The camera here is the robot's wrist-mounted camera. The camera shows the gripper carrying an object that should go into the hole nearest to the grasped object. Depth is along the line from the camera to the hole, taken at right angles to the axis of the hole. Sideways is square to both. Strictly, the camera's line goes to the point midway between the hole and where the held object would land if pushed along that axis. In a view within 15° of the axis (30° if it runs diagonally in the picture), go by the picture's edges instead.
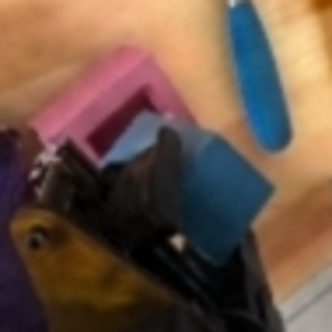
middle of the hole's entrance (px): (139, 139)
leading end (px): (145, 160)
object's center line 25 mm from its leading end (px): (171, 175)
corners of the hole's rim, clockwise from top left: (83, 138), (148, 81), (189, 140), (130, 196)
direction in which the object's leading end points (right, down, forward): [-0.40, -0.07, 0.91]
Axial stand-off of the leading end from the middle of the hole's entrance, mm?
Unclear from this far: about 0 to 19 mm. A closer look would settle it.
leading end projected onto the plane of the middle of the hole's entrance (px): (140, 157)
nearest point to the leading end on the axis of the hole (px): (144, 142)
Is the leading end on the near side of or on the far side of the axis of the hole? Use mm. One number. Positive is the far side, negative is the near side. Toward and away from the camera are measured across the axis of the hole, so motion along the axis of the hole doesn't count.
4.7
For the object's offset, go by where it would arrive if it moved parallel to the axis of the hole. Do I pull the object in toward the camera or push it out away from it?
Pull it in toward the camera, 4.7 mm.
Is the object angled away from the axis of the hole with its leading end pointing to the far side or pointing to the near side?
far side
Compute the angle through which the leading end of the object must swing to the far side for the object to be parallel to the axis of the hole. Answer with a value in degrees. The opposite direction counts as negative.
-7
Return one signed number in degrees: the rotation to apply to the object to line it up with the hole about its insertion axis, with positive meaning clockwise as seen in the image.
10
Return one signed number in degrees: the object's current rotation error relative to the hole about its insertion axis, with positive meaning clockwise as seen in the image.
-10
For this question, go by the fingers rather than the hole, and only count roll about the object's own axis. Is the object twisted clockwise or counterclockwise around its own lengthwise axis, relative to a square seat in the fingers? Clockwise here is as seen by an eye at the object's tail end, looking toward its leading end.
counterclockwise
